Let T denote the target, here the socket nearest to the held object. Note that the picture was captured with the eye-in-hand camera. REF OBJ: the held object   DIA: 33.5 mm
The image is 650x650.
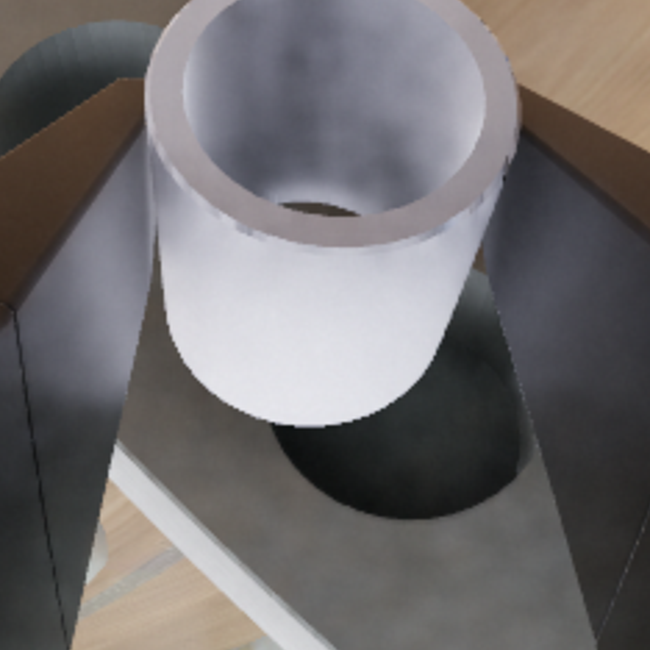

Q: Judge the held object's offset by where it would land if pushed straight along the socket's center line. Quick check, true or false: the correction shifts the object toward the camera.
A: True

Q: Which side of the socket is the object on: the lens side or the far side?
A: the far side

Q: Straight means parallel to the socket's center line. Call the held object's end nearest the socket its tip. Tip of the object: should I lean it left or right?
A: Right.

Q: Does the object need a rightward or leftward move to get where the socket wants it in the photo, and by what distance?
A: Rightward, 14 mm

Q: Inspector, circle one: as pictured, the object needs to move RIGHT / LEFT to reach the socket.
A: Right
